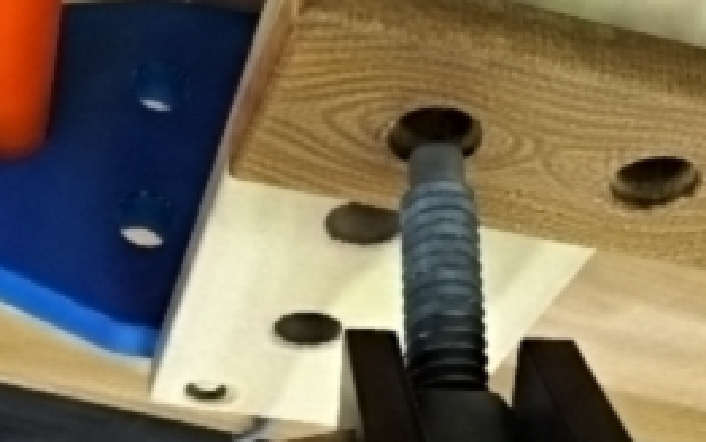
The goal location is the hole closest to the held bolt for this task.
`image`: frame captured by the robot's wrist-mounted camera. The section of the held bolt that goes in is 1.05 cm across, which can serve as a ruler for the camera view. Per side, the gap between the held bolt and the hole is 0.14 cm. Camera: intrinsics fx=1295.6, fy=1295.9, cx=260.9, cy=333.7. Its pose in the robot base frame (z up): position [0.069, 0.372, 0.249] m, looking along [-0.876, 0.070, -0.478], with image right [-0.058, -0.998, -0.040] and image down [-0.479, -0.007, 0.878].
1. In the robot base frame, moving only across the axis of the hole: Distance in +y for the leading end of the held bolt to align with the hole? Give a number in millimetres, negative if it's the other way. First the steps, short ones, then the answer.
Move right ≈ -0.1 mm, along [0.08, -1.00, 0.00]
Move away from the camera ≈ -2.3 mm, along [-1.00, -0.08, 0.00]
y: -0.1 × -1.0 + -2.3 × -0.08 = 0.3 mm
So: +0.3
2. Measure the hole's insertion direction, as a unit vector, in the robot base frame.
[0.00, 0.00, -1.00]
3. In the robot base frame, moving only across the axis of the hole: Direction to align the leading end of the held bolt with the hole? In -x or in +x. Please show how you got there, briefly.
Move right ≈ -0.1 mm, along [0.08, -1.00, 0.00]
Move away from the camera ≈ -2.3 mm, along [-1.00, -0.08, 0.00]
x: -0.1 × 0.08 + -2.3 × -1.0 = 2.3 mm
So: +x
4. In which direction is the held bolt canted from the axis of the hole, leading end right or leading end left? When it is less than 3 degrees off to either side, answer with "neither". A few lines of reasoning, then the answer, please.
Leading end at [435, 157]
30 mm back along its center line: [444, 336]
If it were straight, that would be at [441, 336]
The difference has a component of 3.5 px right
At about 7.39 px/mm, that's 3.5 / 7.39 = 0.5 mm
Its rear end leans asin(0.5 / 30) = 1° that way, so its leading end points left
So: neither
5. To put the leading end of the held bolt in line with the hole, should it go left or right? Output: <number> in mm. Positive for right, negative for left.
-0.1
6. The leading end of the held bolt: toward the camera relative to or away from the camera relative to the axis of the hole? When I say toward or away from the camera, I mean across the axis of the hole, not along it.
Away
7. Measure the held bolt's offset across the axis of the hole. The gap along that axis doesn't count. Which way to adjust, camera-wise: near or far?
Near.
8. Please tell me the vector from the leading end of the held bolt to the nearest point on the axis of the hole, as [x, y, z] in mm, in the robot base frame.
[2.3, 0.3, 0.0]
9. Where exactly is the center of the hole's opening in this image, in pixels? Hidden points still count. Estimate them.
[434, 137]
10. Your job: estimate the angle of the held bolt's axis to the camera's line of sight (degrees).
54 degrees
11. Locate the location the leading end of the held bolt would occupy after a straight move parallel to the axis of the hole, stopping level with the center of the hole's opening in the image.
[435, 146]
